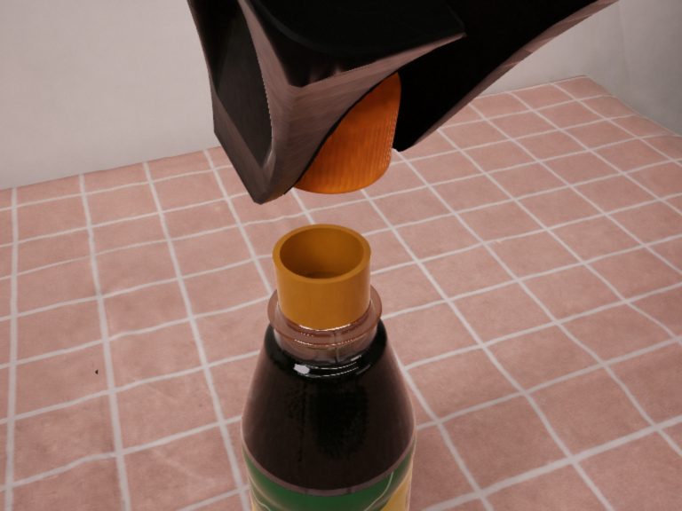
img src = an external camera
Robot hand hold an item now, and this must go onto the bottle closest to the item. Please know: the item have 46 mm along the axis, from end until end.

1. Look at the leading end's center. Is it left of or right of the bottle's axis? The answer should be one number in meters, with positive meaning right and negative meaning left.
0.001
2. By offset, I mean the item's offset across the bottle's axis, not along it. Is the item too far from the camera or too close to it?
Too close to the camera, by 1 mm.
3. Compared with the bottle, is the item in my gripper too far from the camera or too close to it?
It's too close to the camera.
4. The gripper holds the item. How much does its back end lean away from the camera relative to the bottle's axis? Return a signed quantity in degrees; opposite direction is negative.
-11
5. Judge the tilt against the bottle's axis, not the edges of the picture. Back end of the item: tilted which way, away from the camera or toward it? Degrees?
Toward the camera, 11°
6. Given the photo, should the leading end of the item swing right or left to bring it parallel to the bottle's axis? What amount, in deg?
7 degrees right
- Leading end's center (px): [323, 148]
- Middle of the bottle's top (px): [321, 252]
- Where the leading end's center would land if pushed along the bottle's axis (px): [326, 254]
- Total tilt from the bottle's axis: 13 degrees
